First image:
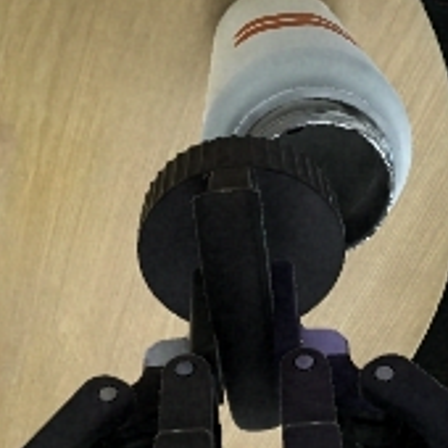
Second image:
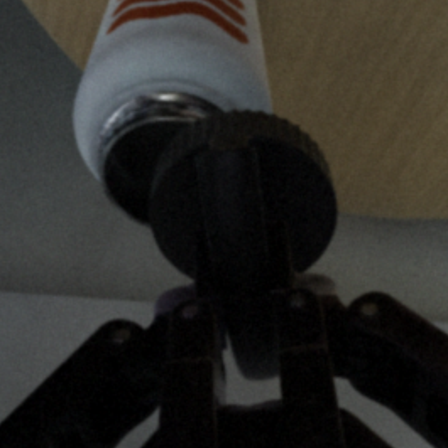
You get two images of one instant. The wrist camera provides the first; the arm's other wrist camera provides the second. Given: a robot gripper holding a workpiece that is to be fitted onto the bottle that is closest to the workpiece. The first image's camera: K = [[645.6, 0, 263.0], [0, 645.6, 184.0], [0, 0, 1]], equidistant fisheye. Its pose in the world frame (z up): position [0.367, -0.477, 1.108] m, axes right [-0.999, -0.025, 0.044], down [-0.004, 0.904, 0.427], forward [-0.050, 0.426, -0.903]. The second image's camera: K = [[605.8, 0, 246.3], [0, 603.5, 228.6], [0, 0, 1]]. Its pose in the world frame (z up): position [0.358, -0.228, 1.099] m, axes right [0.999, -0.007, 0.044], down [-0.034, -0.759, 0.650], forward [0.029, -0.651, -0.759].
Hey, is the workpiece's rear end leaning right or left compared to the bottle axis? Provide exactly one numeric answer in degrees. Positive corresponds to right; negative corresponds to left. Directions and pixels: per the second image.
-1

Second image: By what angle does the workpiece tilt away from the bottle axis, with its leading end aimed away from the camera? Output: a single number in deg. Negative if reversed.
6

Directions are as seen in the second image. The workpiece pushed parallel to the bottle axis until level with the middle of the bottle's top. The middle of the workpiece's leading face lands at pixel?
(241, 168)

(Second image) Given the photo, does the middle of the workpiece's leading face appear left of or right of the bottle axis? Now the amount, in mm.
Right, 28.6 mm

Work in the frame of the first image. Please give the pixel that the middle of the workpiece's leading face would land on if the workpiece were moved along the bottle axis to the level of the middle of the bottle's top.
(239, 203)

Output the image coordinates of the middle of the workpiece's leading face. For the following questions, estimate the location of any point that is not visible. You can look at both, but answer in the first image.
(240, 222)

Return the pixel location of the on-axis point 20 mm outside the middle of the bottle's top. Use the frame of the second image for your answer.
(167, 209)

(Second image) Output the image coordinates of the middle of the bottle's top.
(170, 179)

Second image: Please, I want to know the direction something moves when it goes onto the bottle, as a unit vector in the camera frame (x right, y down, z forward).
[-0.04, -0.65, 0.76]

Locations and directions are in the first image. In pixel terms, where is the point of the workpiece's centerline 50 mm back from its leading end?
(245, 321)

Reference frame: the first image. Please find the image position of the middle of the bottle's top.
(318, 193)

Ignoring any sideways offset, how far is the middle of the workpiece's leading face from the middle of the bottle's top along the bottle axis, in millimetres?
15.0 mm

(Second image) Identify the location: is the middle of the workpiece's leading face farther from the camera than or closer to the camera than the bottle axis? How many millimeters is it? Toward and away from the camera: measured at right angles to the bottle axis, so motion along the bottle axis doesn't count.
Closer, 5.8 mm

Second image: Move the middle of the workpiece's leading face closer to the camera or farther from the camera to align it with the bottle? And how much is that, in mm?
Farther, 5.8 mm

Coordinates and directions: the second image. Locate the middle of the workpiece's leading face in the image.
(242, 190)
